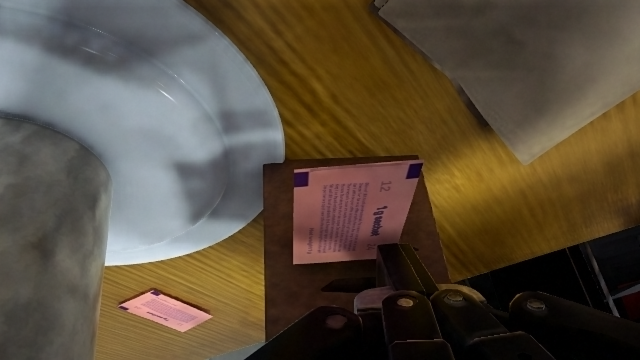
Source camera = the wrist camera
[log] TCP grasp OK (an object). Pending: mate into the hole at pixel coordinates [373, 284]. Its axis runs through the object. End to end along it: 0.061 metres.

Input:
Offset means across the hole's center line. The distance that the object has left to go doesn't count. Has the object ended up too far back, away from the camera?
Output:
Yes

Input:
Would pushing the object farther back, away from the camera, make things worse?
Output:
Yes

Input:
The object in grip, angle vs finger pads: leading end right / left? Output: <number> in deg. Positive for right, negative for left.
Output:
-1

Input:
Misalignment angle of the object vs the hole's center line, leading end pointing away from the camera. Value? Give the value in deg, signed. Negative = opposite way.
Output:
5

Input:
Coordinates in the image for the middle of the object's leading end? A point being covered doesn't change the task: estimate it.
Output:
x=343, y=260

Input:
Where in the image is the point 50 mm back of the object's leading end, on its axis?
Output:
x=357, y=187

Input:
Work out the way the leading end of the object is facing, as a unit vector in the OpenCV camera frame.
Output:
[-0.03, 0.53, 0.85]

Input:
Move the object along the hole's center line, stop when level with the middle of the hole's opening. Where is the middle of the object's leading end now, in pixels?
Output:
x=341, y=274

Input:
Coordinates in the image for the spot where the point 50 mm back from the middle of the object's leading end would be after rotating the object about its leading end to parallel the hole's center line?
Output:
x=358, y=172
